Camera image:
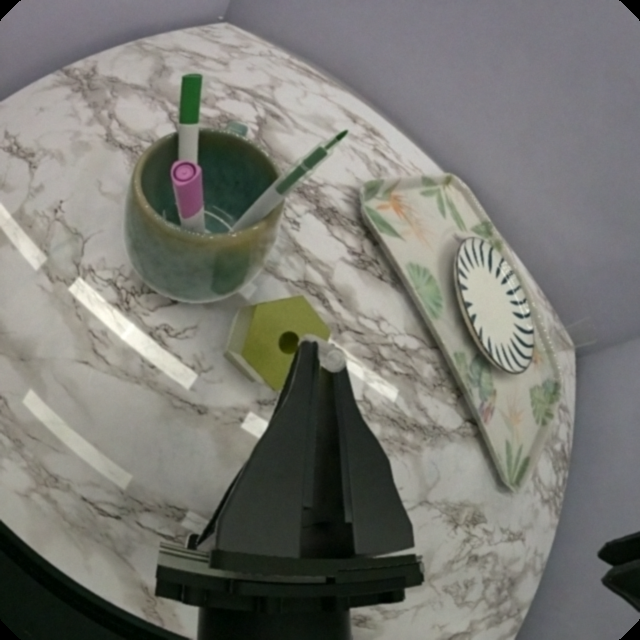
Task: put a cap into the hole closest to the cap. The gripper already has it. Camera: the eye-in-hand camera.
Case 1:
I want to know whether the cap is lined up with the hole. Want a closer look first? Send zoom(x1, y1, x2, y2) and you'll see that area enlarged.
zoom(240, 270, 380, 410)
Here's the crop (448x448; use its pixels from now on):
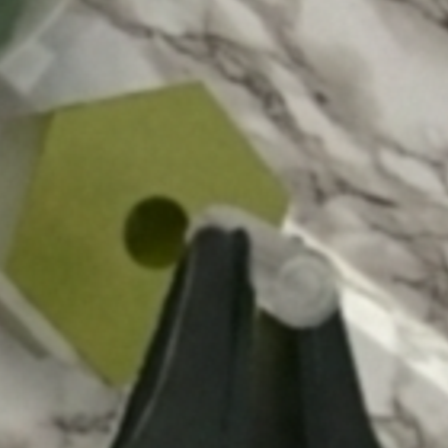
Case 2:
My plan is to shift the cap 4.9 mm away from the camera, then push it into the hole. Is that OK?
Not yet. Swing the cap's tail end 6 degrees up in the image and 13 degrees away from the camera, pivoting on its leading end. Then make that move, and push it straight in.
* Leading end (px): [219, 238]
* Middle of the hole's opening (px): [157, 233]
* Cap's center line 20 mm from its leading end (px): [255, 259]
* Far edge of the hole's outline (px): [191, 238]
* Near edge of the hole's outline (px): [123, 227]
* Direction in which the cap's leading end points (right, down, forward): [-0.27, -0.06, 0.96]
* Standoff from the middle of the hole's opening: 33.4 mm
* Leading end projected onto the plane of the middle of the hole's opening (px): [133, 226]
